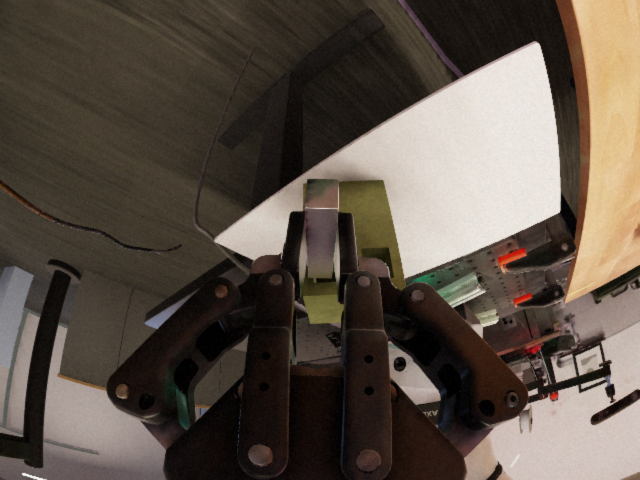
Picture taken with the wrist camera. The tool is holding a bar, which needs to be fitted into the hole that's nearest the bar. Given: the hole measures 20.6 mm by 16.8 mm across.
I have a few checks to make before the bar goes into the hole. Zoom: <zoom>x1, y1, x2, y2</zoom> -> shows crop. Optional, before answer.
<zoom>250, 180, 380, 310</zoom>
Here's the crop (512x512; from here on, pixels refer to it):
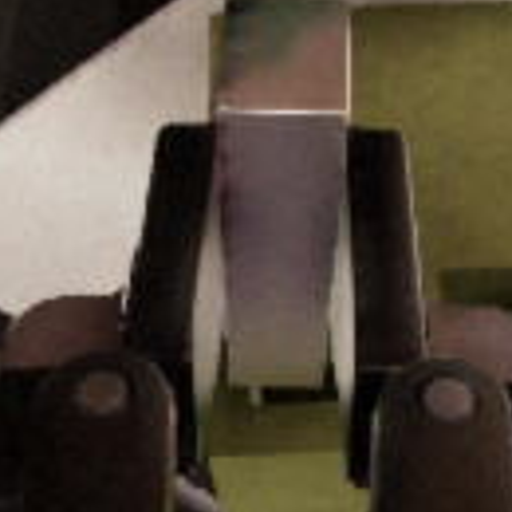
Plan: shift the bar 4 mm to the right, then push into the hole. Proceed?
Not yet. Tilt the bar's rear end 3° to the left, pivoting on its leading end. Twist it 4° anticlockwise, as seen from its rear end. Then make that move, and guide it straight in.
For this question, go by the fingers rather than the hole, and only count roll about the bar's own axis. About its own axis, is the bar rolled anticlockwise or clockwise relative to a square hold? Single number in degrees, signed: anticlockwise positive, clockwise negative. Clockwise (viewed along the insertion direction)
-1
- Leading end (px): [277, 336]
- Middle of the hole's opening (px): [306, 337]
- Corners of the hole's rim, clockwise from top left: [247, 280], [359, 274], [369, 399], [250, 405]
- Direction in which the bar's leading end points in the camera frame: [-0.01, 0.56, 0.83]
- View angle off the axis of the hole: 28°
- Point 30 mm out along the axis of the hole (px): [300, 222]
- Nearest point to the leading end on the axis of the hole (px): [306, 326]
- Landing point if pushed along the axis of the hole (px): [278, 347]
